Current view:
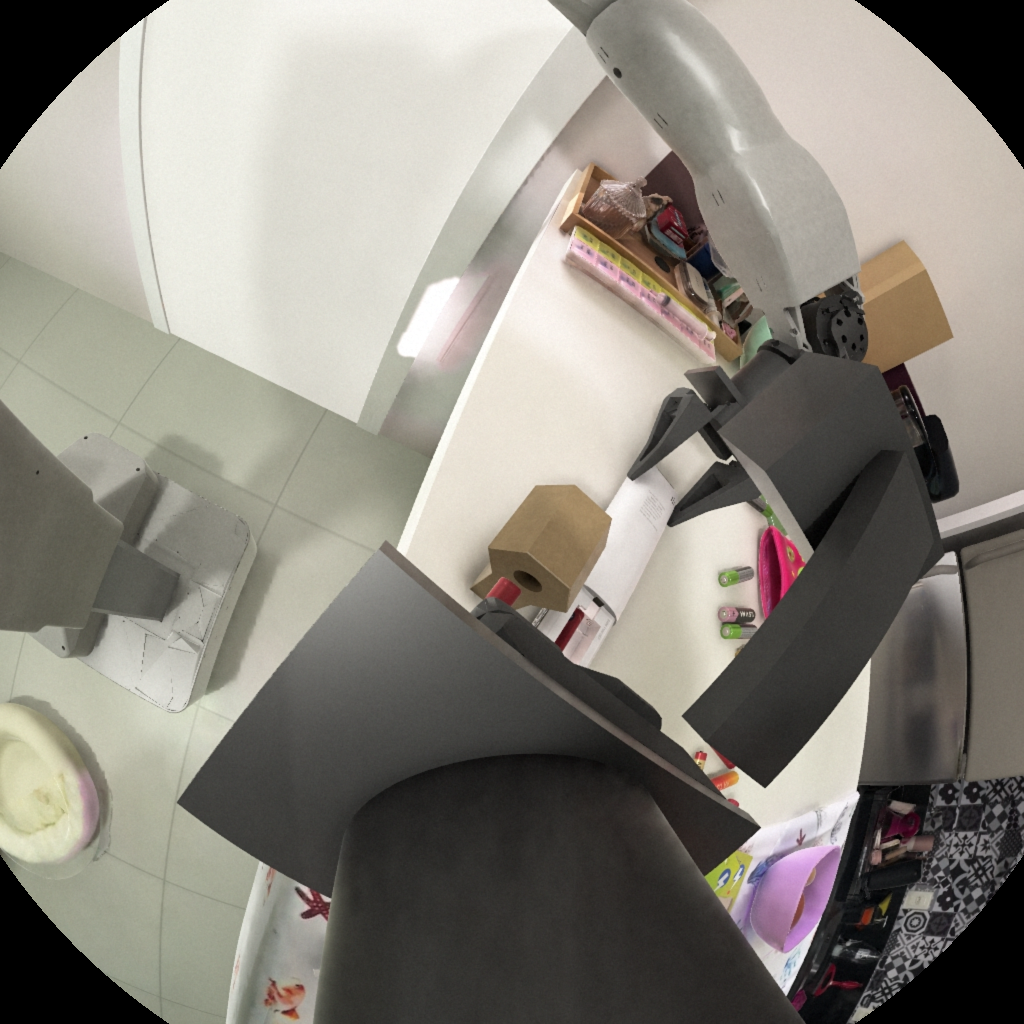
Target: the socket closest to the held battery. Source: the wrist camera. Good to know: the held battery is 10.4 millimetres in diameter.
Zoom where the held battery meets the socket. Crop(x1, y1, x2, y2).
crop(460, 480, 600, 620)
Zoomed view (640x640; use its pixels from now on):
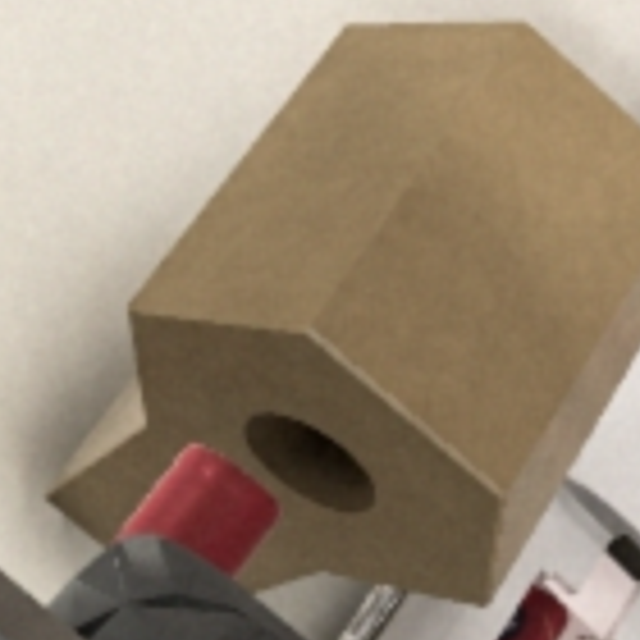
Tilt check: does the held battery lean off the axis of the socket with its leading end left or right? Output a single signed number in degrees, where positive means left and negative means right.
-2
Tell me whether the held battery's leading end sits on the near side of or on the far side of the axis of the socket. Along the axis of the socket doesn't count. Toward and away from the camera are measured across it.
near side
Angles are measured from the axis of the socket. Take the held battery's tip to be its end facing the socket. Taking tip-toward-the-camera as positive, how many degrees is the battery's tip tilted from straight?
13 degrees
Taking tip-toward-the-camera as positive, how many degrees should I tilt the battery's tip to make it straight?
-13 degrees
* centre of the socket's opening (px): (309, 464)
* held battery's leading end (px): (239, 474)
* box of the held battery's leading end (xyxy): [192, 437, 287, 510]
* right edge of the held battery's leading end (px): (288, 510)
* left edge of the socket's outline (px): (245, 420)
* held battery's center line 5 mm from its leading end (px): (204, 520)
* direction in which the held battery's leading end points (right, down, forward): [0.60, -0.74, 0.30]
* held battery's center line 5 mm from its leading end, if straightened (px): (208, 518)
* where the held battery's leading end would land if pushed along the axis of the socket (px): (331, 344)
